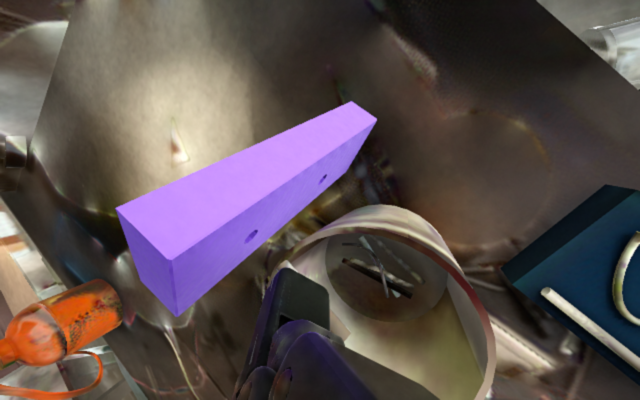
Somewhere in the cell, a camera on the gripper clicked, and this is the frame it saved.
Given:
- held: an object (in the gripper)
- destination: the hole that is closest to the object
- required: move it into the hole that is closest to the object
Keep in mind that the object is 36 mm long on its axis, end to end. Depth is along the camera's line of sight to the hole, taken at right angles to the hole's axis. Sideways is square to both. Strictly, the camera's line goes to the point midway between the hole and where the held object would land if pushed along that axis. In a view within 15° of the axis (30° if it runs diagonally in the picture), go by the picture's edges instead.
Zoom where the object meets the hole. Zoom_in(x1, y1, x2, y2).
zoom_in(220, 190, 320, 290)
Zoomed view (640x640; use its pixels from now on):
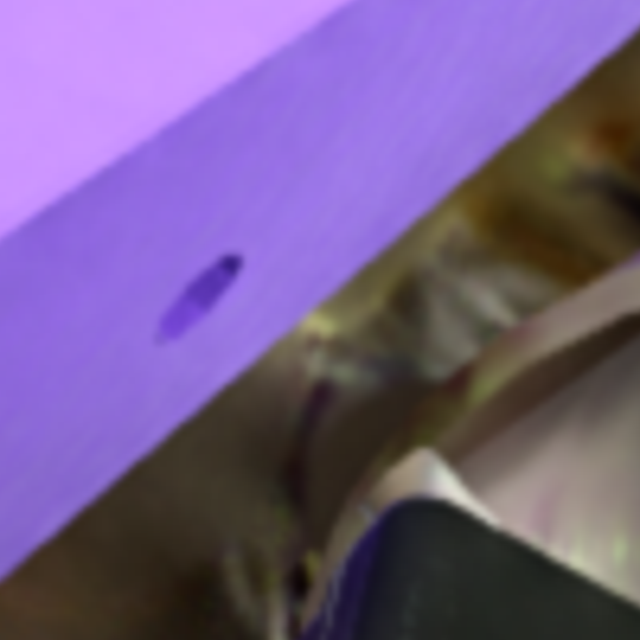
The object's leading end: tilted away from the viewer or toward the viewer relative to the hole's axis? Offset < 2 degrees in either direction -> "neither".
Away
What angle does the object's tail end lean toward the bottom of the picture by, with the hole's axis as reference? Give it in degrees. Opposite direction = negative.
7
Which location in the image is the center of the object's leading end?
[395, 478]
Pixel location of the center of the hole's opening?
[199, 298]
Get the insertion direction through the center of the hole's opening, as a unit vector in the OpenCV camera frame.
[-0.77, -0.62, 0.17]
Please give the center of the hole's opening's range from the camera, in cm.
10.8 cm
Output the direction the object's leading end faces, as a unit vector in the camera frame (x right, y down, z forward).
[-0.69, -0.67, 0.29]
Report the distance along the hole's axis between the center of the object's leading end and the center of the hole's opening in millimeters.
16.9 mm
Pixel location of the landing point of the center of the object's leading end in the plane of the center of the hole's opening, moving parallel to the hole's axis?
[201, 307]
